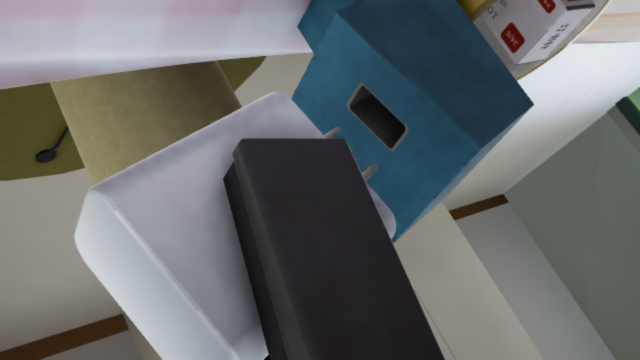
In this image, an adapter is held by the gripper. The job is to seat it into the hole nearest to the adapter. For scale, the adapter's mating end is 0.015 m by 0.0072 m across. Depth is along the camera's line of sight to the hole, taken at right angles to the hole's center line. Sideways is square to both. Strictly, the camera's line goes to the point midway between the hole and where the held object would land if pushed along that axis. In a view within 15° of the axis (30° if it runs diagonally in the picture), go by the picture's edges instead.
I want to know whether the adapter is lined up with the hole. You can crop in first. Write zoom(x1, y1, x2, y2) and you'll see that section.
zoom(190, 10, 520, 340)
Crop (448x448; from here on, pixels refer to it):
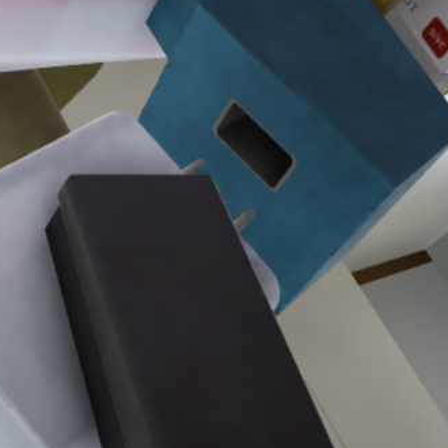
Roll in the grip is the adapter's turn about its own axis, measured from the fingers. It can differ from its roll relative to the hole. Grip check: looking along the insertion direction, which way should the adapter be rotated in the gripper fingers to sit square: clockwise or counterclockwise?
Clockwise
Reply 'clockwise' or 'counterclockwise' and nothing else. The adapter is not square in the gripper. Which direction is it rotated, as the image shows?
counterclockwise
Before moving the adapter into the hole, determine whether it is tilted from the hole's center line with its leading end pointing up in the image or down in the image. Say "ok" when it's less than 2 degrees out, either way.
ok
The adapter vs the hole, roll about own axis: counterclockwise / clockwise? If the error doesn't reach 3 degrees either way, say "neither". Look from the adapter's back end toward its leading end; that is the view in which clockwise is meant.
neither
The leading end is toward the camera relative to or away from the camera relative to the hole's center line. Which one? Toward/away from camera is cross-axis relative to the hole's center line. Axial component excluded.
Toward
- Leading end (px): [221, 194]
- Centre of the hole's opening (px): [253, 145]
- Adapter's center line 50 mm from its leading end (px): [21, 331]
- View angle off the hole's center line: 41 degrees
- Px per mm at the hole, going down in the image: 5.0
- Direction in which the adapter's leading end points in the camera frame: [0.62, -0.43, 0.66]
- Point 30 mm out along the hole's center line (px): [157, 204]
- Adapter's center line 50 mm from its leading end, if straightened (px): [18, 325]
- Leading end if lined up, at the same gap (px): [202, 176]
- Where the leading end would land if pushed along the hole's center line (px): [272, 161]
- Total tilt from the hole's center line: 1 degree
